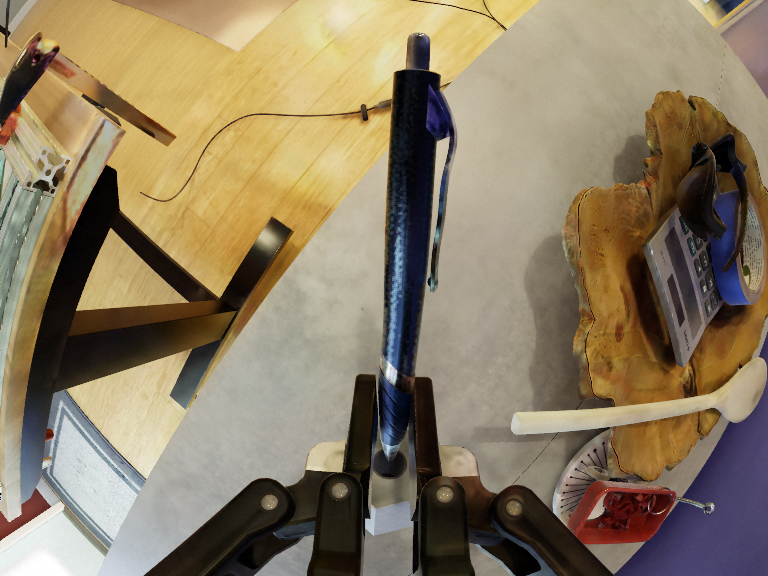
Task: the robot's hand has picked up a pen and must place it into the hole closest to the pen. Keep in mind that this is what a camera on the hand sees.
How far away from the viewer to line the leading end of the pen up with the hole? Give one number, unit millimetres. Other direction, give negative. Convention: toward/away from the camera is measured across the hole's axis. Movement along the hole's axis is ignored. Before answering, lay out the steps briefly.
Leading end at (390, 458), hole at (389, 463)
Gap along the axis ≈ 1.5 mm
Pushed straight in, it lands at (389, 460)
Its miss has a component of 3.3 px away from the viewer
Scale that way ≈ 2.07 px/mm
Offset = 3.3 / 2.07 = 1.6 mm
So: -1.6
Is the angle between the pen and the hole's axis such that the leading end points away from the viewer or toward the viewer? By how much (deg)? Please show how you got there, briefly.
If it were straight, the pen would be seen about 27° from end-on
It's seen about 35° from end-on
Its back end leans 35 - 27 = 8° away from the viewer, so its leading end points toward the viewer
So: 8 degrees toward
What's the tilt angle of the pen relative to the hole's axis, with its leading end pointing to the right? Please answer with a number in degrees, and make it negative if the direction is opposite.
1
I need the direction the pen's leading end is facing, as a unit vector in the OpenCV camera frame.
[-0.04, 0.89, 0.45]
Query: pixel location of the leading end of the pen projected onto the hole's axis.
(389, 461)
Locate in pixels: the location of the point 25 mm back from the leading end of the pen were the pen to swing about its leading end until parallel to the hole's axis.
(394, 427)
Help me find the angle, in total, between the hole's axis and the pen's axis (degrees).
8
